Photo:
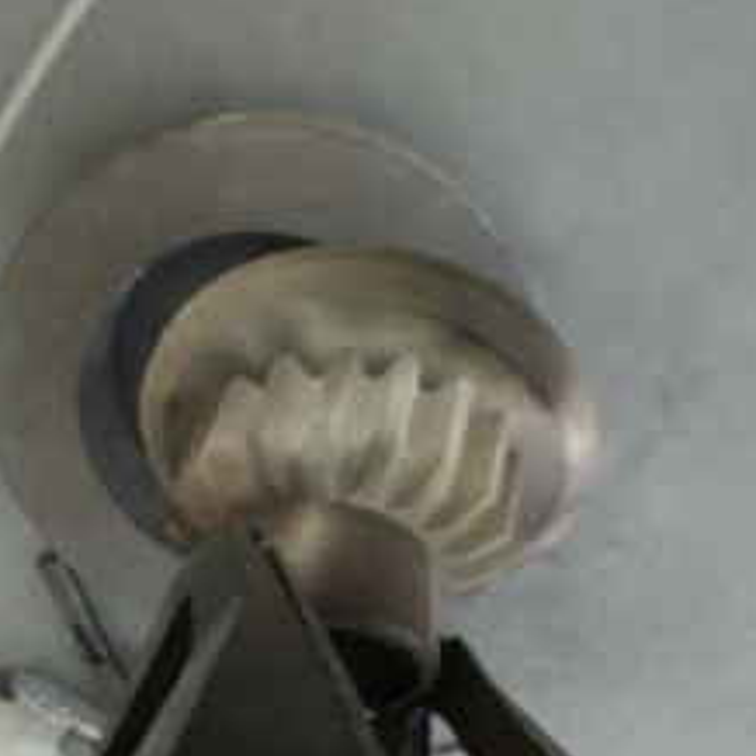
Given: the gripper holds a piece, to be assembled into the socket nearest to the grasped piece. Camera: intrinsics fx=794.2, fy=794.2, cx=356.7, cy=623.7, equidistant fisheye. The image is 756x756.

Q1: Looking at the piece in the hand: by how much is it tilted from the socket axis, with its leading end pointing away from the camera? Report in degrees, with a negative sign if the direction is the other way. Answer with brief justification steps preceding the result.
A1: If it were straight, the piece would be seen about 26° from end-on
It's seen about 46° from end-on
Its back end leans 46 - 26 = 20° further from the camera, so its leading end points nearer to the camera
Final answer: -20

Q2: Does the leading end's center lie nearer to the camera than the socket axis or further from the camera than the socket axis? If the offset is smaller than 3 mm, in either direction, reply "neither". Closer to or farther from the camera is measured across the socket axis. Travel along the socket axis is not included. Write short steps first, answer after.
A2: Leading end at (366, 438), socket at (253, 420)
Gap along the axis ≈ 33.5 mm
Pushed straight in, it lands at (368, 370)
Its miss has a component of 70.9 px nearer to the camera
Scale that way ≈ 4.23 px/mm
Offset = 70.9 / 4.23 = 16.8 mm
Final answer: nearer

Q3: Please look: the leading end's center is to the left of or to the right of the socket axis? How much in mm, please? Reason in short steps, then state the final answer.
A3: Leading end at (366, 438), socket at (253, 420)
Gap along the axis ≈ 33.5 mm
Pushed straight in, it lands at (368, 370)
Its miss has a component of 103.8 px to the right
Scale that way ≈ 4.66 px/mm
Offset = 103.8 / 4.66 = 22.3 mm
Final answer: 22.3 mm right
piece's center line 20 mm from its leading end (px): (350, 528)
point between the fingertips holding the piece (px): (324, 605)
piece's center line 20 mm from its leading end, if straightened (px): (365, 495)
